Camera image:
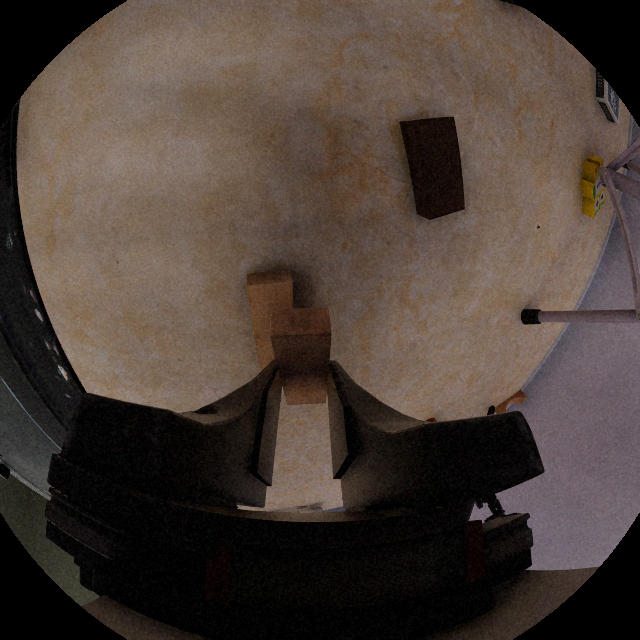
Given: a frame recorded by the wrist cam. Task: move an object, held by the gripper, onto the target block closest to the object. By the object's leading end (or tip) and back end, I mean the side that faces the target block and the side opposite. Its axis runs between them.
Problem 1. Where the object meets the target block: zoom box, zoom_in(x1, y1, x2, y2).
zoom_in(230, 200, 490, 460)
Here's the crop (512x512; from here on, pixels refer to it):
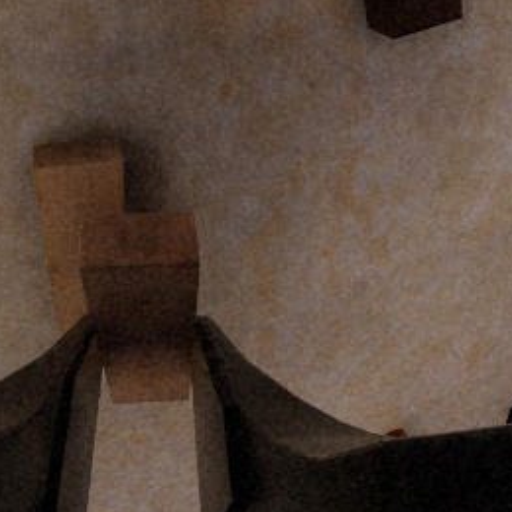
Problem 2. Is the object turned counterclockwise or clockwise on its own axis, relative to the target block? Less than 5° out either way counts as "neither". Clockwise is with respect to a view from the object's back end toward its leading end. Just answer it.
neither
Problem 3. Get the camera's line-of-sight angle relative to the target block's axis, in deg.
40.0
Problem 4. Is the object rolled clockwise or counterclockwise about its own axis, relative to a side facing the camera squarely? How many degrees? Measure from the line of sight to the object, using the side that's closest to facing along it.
1.3° counterclockwise
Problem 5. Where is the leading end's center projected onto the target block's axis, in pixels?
(96, 320)
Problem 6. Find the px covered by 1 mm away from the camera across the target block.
2.4
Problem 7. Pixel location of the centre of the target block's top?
(87, 270)
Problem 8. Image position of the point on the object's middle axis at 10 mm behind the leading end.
(145, 335)
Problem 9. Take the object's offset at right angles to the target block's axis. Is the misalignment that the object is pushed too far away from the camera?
No
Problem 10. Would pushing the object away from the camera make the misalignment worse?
No
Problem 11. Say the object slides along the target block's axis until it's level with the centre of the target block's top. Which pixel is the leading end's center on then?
(130, 255)
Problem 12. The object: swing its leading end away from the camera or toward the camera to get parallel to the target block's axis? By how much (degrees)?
12.2° away
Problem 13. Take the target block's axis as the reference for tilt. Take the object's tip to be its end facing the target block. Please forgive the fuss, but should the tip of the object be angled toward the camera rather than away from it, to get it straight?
No
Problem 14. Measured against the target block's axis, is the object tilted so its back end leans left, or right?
left
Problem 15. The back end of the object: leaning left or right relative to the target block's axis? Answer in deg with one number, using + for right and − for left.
-11.3
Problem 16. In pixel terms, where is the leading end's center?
(144, 304)
